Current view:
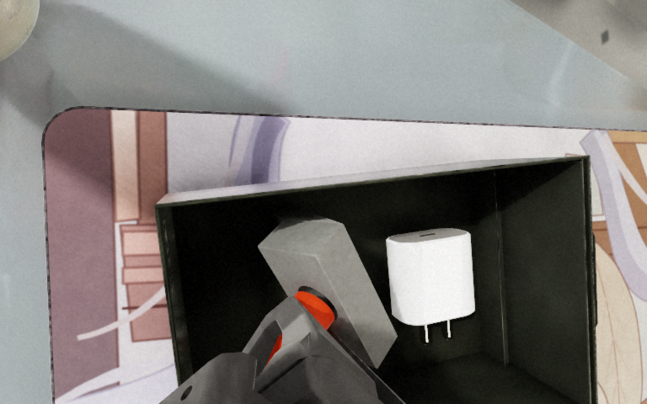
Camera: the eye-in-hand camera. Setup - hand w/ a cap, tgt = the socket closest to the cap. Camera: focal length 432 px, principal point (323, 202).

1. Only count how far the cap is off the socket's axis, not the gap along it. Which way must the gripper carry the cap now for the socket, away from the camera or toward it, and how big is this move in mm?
Toward the camera, 2.7 mm.
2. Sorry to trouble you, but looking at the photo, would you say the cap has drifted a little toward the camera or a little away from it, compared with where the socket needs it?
away
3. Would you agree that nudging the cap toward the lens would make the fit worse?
No
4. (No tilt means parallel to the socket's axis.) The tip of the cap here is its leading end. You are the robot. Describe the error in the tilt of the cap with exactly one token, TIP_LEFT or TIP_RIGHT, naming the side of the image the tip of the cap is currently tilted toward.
TIP_LEFT
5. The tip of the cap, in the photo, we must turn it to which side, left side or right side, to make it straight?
right
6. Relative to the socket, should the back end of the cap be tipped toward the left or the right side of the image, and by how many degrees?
Toward the left side, 4 degrees
